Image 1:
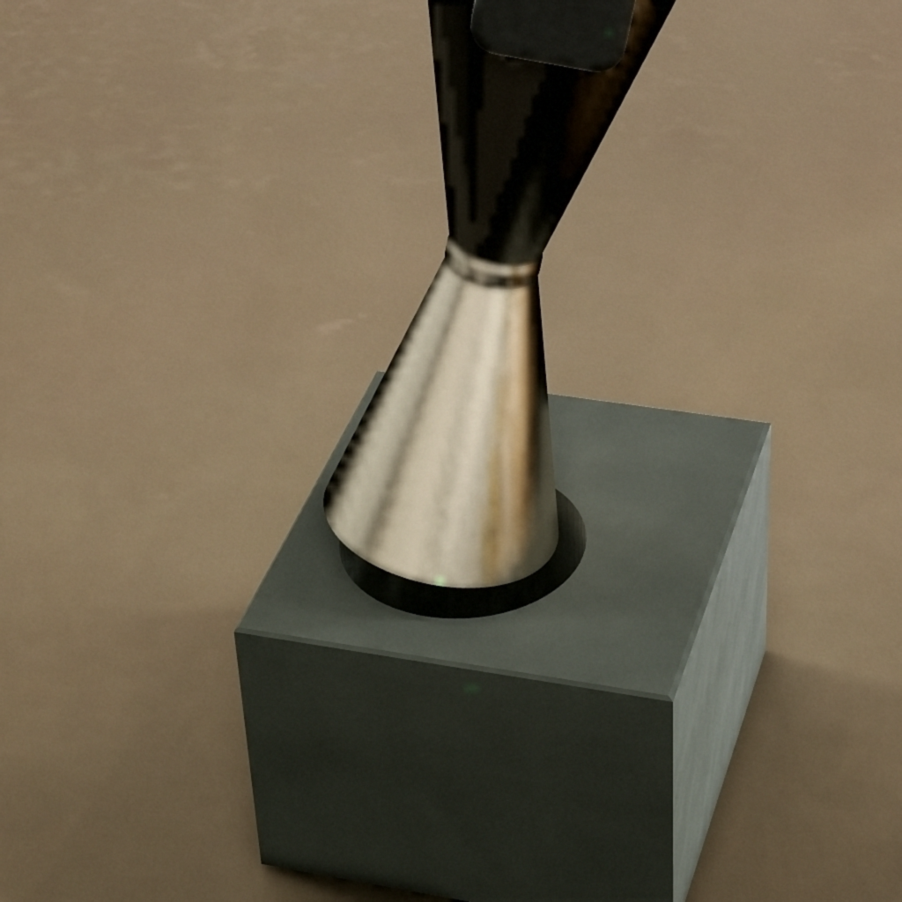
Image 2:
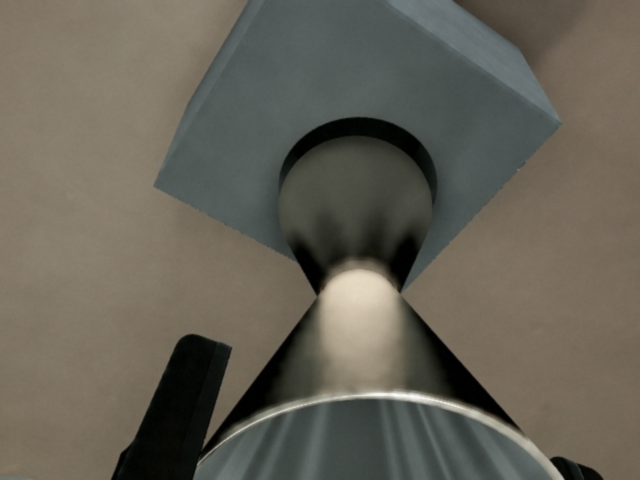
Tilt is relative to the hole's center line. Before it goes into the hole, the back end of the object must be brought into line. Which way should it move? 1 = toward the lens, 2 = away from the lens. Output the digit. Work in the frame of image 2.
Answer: 2
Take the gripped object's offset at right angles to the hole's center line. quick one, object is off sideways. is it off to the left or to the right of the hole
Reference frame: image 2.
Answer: to the left
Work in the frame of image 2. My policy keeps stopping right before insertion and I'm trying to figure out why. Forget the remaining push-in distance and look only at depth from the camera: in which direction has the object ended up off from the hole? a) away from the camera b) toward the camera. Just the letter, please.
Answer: a
